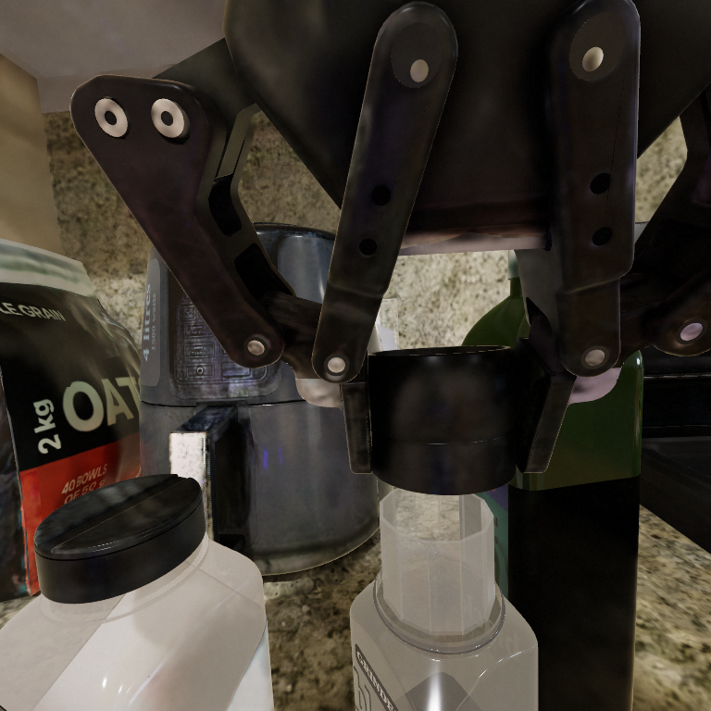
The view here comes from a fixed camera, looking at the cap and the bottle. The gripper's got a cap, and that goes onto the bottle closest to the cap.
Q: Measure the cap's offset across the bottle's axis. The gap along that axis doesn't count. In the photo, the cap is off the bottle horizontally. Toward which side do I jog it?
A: The left side
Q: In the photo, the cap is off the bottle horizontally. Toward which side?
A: The right side
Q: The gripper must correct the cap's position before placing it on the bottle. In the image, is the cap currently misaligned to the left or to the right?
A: To the right
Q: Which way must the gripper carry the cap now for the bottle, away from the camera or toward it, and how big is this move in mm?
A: Away from the camera, 8.0 mm.
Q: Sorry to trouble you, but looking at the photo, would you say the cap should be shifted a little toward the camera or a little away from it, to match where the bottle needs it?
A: away
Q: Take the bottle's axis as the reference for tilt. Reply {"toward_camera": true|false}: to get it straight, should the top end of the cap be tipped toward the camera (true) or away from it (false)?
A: {"toward_camera": true}
